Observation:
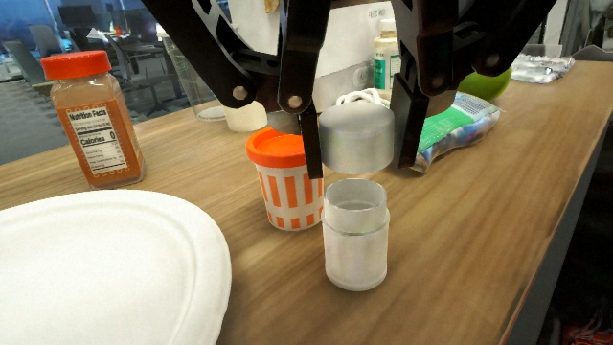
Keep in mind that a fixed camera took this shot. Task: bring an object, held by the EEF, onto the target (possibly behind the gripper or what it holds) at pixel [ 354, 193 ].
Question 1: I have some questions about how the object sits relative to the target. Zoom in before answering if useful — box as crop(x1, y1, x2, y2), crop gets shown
crop(250, 90, 410, 250)
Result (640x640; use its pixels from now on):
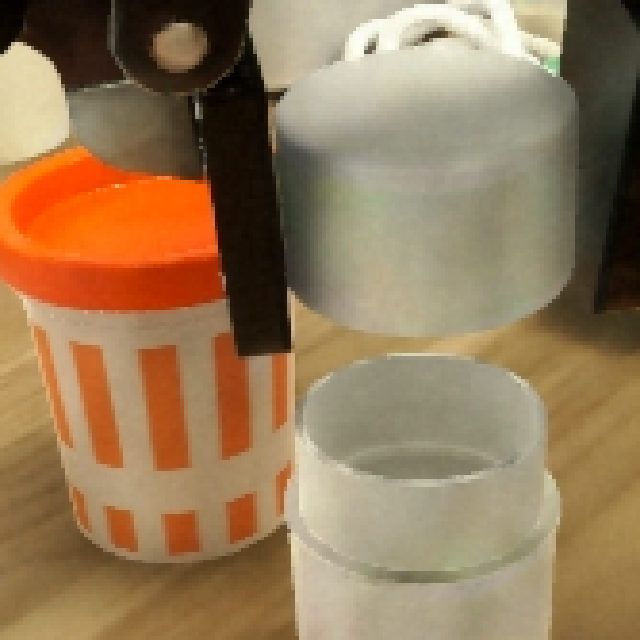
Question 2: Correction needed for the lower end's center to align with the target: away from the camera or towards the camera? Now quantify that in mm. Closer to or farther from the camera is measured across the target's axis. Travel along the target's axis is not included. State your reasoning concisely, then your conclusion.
Lower end at (426, 260), target at (418, 411)
Gap along the axis ≈ 18.1 mm
Pushed straight on, it lands at (429, 397)
Its miss has a component of 14.1 px away from the camera
Scale that way ≈ 4.34 px/mm
Offset = 14.1 / 4.34 = 3.2 mm
Final answer: towards, 3.2 mm
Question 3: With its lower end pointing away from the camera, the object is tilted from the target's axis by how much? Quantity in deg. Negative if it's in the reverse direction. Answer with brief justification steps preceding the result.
Lower end at (426, 260)
20 mm back along its center line: (422, 96)
If it were straight, that would be at (422, 91)
The difference has a component of 4.6 px towards the camera
At about 2.99 px/mm, that's 4.6 / 2.99 = 1.5 mm
Its top leans asin(1.5 / 20) = 4° that way, so its lower end points away from the camera
Final answer: 4
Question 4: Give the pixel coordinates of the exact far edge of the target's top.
(417, 350)
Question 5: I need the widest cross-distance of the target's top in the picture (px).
253 px
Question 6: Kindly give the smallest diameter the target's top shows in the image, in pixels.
132 px
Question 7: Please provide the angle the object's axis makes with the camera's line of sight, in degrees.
61 deg
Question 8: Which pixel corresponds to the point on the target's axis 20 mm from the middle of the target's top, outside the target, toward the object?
(414, 258)
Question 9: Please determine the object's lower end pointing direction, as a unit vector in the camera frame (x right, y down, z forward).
[0.10, 0.84, 0.53]
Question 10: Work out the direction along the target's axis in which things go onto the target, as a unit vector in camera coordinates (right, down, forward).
[0.09, 0.88, 0.46]
